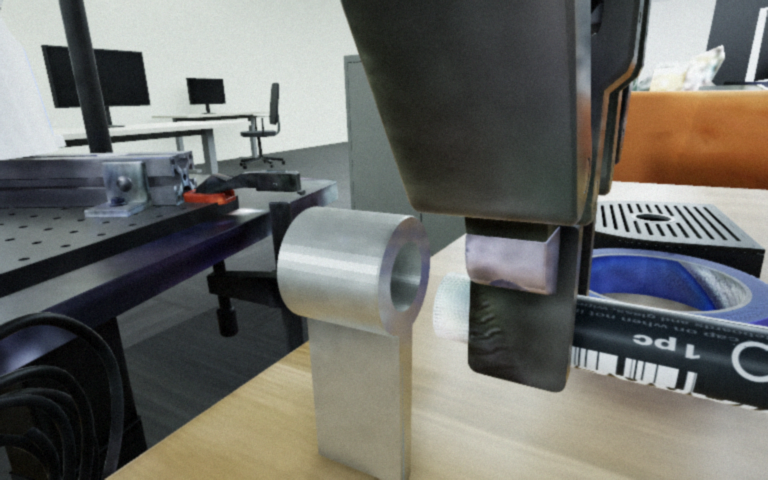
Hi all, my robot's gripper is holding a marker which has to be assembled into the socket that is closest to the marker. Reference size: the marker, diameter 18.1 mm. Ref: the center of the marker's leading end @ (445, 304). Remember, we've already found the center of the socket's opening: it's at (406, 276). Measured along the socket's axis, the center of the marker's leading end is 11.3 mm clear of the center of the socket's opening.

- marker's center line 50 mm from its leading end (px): (655, 347)
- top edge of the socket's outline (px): (412, 241)
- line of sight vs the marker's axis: 70 degrees

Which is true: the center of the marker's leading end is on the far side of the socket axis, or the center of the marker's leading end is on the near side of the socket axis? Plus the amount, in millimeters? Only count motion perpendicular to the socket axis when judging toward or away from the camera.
far side, 3.3 mm
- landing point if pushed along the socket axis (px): (408, 297)

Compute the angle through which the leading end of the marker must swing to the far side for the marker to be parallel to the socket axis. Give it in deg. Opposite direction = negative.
-1

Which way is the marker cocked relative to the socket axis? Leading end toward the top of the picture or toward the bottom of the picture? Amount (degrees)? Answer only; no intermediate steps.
up, 1 degree
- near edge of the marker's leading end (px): (433, 303)
